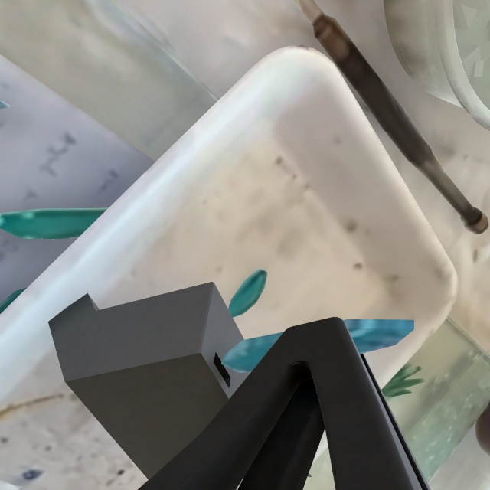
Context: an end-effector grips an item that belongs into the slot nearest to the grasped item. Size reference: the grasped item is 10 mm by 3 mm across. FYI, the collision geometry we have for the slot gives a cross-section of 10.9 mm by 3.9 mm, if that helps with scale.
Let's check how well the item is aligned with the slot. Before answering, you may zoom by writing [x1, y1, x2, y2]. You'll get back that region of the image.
[180, 290, 300, 410]
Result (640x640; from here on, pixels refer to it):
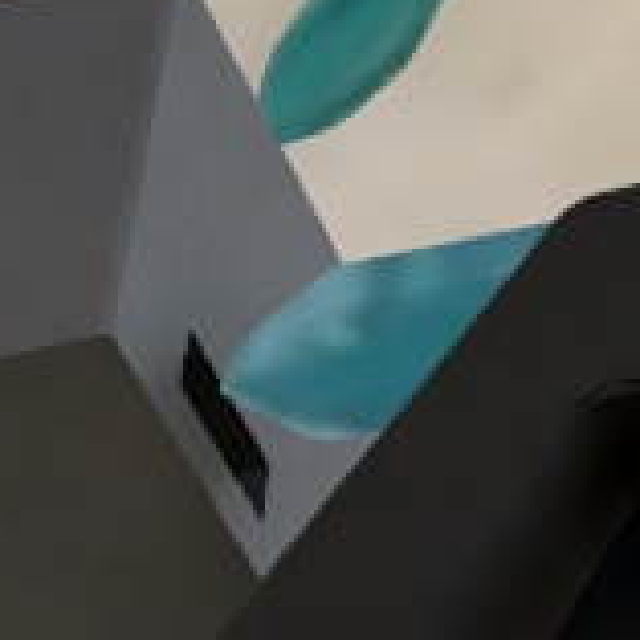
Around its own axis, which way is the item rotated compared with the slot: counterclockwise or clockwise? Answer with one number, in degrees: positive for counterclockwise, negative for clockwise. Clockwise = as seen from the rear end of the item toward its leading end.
-1
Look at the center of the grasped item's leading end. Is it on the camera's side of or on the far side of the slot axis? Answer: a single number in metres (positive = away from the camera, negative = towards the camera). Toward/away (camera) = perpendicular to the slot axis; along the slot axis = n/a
-0.0023
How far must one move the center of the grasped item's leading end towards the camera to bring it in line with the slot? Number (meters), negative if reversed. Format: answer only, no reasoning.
-0.0023
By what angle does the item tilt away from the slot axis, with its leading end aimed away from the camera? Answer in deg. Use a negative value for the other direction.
13
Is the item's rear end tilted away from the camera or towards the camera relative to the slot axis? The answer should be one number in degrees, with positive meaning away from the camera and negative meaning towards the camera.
-13
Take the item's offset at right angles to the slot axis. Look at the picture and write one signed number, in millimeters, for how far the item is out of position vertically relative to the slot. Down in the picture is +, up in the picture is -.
-2.2 mm
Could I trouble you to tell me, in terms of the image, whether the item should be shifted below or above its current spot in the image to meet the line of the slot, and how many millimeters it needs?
Below, 2.2 mm
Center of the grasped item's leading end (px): (235, 379)
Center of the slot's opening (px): (226, 426)
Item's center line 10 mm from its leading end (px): (405, 348)
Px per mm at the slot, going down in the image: 20.2
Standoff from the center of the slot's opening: 0.0018 m
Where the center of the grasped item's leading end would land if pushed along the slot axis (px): (202, 386)
